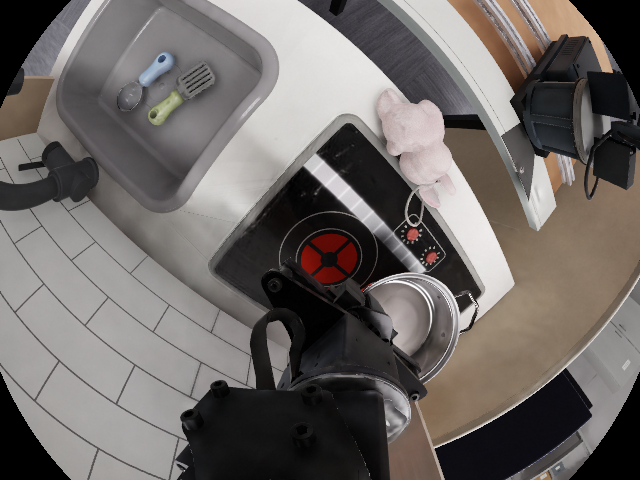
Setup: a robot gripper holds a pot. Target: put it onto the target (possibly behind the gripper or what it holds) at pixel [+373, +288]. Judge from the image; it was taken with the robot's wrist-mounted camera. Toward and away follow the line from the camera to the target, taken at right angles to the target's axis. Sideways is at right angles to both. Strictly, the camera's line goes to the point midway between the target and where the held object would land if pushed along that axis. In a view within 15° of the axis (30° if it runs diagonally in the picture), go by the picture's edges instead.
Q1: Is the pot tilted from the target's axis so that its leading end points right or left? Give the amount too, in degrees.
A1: left, 8.6°
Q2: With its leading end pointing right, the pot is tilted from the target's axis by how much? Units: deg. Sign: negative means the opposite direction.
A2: -8.6
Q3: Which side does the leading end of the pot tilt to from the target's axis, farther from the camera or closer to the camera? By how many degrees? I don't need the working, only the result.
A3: farther, 22.4°
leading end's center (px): [389, 326]
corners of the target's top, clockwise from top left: [349, 118], [482, 292], [378, 371], [211, 270]
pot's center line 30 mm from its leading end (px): [402, 341]
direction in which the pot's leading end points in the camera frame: [-0.04, -0.02, 1.00]
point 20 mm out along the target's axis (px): [378, 301]
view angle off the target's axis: 40.5°
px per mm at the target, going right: 1.0
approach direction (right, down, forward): [-0.07, -0.42, 0.90]
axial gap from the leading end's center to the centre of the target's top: 54.5 mm
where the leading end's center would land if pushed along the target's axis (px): [373, 288]
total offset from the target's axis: 1.0 mm
